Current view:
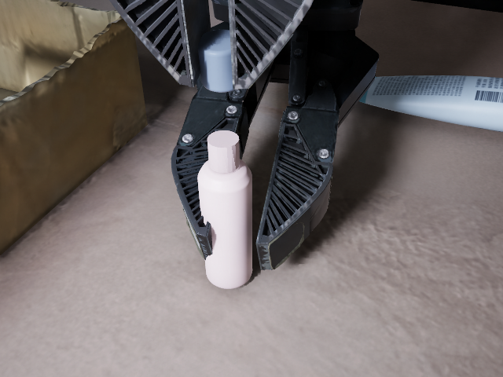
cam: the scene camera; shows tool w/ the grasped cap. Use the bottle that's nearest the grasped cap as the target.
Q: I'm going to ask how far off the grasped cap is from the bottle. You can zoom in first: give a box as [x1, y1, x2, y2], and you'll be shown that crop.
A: [160, 0, 360, 200]
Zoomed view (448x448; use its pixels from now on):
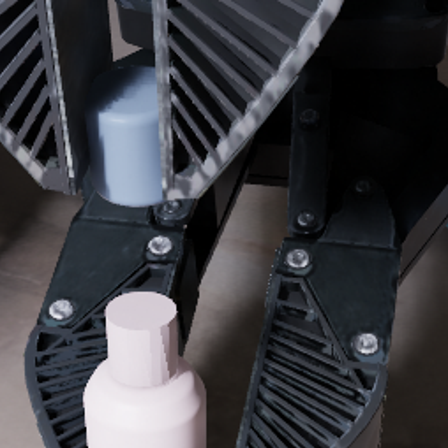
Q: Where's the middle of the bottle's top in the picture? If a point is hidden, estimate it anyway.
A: (140, 310)
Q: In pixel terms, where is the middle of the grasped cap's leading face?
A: (142, 179)
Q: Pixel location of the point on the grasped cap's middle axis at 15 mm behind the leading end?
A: (133, 90)
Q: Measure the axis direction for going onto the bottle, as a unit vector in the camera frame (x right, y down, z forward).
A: [0.00, 0.79, 0.62]
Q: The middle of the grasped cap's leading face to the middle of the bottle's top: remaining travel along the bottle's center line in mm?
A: 21.7 mm
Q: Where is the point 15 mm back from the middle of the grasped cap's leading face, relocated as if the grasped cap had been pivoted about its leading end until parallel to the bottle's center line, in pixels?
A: (138, 83)
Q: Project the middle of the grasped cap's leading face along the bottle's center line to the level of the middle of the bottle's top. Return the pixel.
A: (146, 302)
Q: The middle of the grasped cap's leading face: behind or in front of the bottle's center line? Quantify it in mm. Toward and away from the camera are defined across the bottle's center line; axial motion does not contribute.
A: Behind, 2.4 mm
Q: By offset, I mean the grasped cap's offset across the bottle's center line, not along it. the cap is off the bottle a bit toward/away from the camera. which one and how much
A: away, 2.4 mm
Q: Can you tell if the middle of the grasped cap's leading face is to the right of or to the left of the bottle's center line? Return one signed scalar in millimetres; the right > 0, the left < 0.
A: 1.0
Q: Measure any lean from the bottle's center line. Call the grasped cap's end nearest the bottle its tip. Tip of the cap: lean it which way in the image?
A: Left
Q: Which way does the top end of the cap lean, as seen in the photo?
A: Left
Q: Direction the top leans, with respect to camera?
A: Toward the camera.
